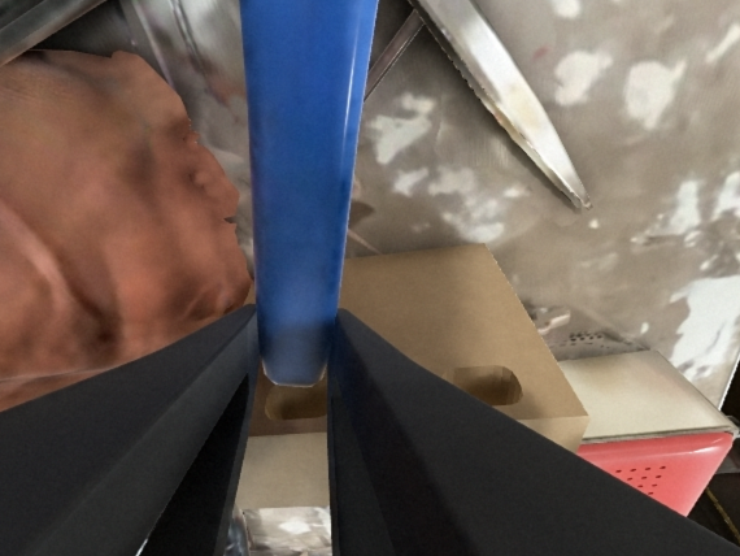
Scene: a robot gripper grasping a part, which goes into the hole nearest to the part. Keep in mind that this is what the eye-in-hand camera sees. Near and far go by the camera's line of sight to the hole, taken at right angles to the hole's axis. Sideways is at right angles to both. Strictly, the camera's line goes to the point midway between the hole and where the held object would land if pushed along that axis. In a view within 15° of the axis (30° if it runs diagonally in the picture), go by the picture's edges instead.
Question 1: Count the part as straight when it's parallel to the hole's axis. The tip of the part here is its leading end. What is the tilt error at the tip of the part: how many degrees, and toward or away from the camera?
13° away from the camera
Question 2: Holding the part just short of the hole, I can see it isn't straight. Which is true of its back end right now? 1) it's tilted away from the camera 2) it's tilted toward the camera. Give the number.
2
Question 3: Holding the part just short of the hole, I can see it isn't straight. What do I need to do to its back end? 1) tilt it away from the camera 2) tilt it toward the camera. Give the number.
1
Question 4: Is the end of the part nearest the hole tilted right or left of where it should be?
left
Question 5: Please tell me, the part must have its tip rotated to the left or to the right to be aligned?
To the right.
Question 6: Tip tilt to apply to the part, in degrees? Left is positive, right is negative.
-11°
